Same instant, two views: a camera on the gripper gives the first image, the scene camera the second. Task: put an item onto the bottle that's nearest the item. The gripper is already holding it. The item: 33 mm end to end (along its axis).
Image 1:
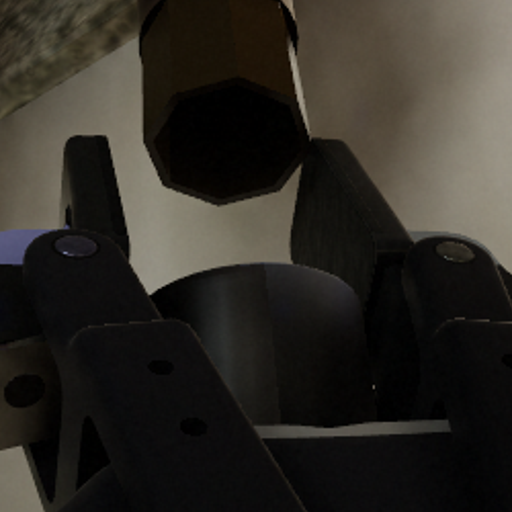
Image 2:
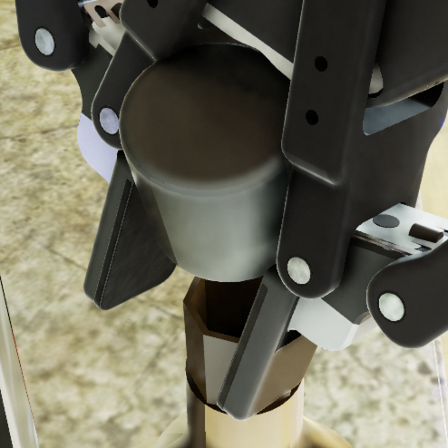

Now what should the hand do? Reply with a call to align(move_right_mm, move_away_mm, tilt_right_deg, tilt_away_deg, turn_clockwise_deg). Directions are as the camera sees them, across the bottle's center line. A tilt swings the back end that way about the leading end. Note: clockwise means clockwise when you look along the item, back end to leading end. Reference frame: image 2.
align(1.8, 3.2, 6, 12, 0)
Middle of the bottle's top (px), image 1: [228, 145]
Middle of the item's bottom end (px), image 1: [244, 315]
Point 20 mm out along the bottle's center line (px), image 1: [237, 242]
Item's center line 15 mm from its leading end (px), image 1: [253, 420]
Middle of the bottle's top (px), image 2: [244, 297]
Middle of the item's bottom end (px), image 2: [234, 213]
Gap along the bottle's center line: 29.9 mm
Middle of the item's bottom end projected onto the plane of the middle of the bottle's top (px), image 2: [236, 309]
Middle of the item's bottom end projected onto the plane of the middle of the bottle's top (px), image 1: [231, 163]
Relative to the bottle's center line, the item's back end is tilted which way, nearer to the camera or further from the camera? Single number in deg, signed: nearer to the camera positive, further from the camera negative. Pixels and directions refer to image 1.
-13.1
